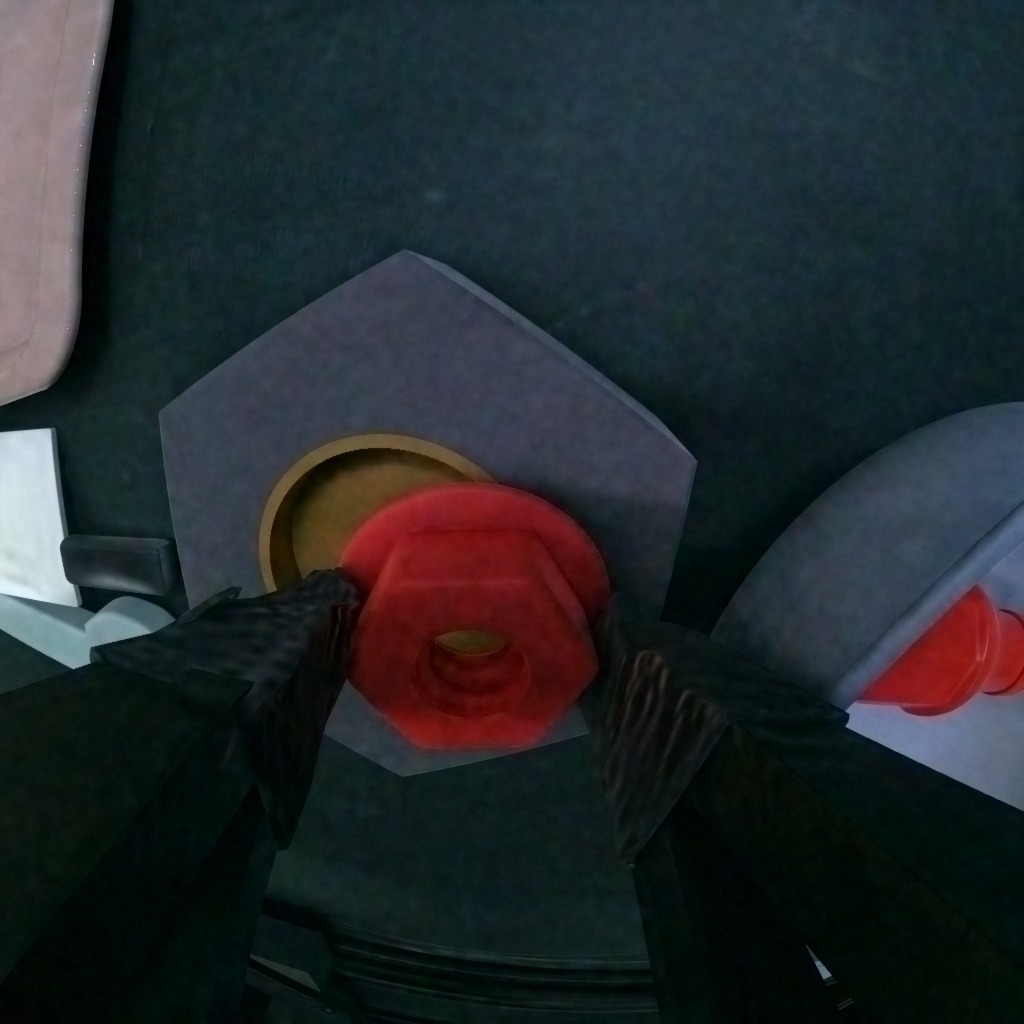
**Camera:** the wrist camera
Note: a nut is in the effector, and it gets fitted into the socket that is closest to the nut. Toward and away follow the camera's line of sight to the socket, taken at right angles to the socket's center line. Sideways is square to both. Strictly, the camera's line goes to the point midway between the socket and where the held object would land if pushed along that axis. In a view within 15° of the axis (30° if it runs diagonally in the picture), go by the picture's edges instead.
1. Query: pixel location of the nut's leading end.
(471, 608)

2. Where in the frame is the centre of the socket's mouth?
(392, 582)

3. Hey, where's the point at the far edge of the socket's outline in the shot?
(361, 675)

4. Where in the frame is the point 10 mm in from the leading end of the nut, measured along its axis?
(470, 661)

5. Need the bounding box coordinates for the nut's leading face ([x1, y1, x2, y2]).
[336, 479, 607, 704]

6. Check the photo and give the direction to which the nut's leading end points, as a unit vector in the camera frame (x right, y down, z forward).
[-0.05, -0.42, 0.91]

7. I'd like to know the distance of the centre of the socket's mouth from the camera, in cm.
7.3 cm

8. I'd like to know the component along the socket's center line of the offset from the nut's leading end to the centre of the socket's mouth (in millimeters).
5.5 mm

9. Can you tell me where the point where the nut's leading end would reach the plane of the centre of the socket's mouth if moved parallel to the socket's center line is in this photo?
(477, 586)

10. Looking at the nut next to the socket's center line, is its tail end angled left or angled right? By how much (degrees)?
right, 7.5 degrees

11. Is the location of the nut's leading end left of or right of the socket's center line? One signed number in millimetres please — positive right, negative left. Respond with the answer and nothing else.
+10.9

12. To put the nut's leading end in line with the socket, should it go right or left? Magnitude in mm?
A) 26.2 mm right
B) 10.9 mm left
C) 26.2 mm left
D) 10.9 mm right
B
